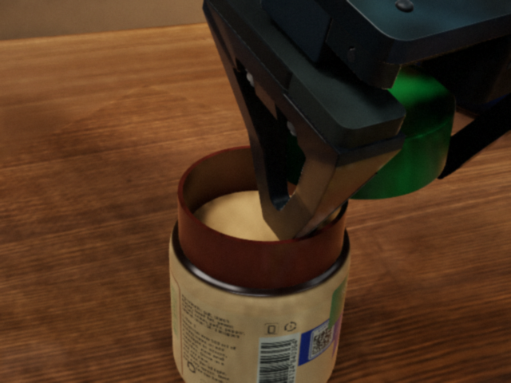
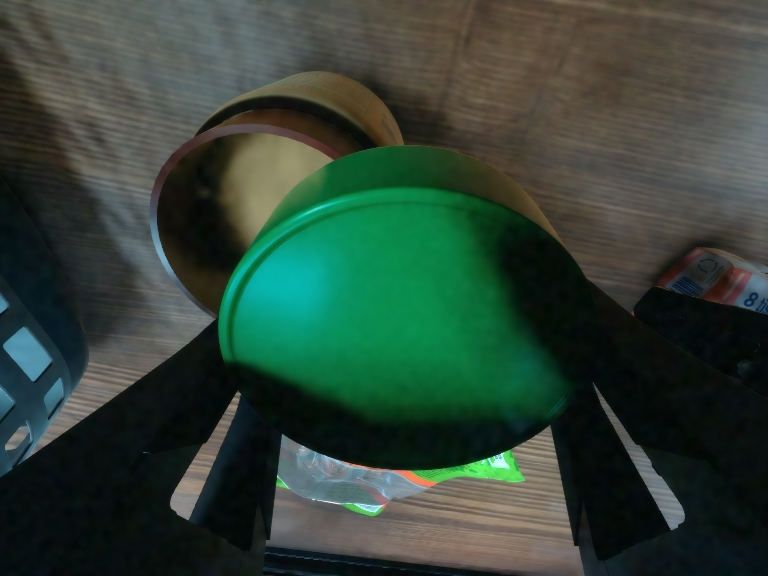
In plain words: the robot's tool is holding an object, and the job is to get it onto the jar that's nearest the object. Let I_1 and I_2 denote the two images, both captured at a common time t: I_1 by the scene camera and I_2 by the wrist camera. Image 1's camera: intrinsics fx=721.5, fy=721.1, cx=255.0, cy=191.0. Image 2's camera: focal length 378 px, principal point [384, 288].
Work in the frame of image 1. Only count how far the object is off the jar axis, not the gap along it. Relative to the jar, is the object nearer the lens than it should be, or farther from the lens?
Farther
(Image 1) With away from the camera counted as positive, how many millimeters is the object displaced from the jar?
14.7 mm
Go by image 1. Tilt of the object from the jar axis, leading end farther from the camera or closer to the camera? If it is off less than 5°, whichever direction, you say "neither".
neither
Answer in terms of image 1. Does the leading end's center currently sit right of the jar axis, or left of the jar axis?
Right
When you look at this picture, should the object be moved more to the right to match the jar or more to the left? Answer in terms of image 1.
left
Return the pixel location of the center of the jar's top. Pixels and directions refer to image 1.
[262, 189]
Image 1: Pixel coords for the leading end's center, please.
[350, 144]
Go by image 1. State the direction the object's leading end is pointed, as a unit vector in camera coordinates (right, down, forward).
[-0.03, 0.81, 0.58]
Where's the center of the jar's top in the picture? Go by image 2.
[273, 252]
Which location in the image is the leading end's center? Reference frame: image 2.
[403, 299]
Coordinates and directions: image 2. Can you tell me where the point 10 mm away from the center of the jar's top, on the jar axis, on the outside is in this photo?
[261, 274]
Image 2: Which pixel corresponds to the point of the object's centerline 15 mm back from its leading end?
[403, 345]
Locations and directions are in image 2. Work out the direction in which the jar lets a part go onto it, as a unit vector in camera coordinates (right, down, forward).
[0.03, -0.56, 0.83]
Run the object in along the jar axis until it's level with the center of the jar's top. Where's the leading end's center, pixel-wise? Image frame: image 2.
[403, 269]
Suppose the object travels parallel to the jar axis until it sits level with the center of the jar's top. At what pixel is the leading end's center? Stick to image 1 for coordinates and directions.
[346, 174]
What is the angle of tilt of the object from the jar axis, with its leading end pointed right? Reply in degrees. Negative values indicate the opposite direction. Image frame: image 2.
+0.8
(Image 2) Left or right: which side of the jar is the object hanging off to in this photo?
right
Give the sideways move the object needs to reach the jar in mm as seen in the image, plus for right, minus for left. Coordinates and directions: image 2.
-31.8 mm
